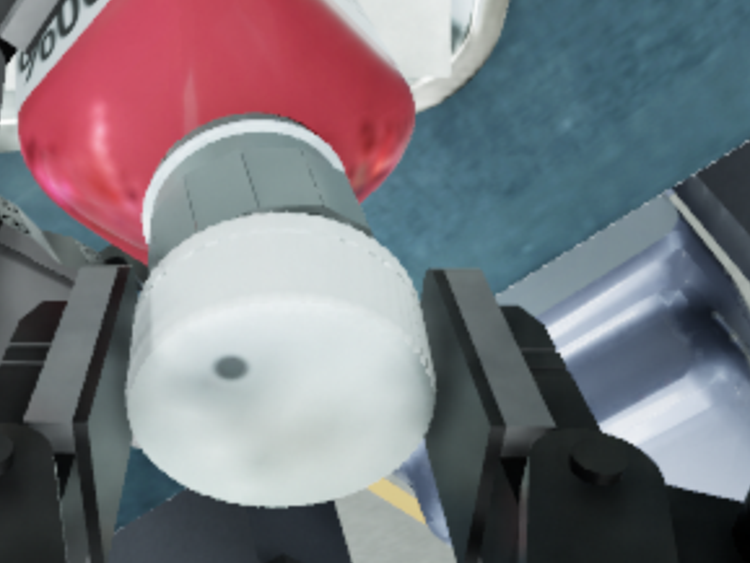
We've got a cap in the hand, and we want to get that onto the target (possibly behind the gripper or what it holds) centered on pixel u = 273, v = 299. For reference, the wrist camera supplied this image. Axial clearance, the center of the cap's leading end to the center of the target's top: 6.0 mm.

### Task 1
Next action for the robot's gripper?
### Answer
Tilt the cap's tail end 8.9° right and 6.0° away from the camera, pivoting on its leading end. Shift the cap 0.7 mm right. Then guide it straight on.
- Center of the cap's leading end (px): [276, 327]
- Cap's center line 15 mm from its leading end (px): [280, 403]
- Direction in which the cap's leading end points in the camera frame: [0.00, -0.68, 0.73]
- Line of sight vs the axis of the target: 45.6°
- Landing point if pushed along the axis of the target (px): [268, 299]
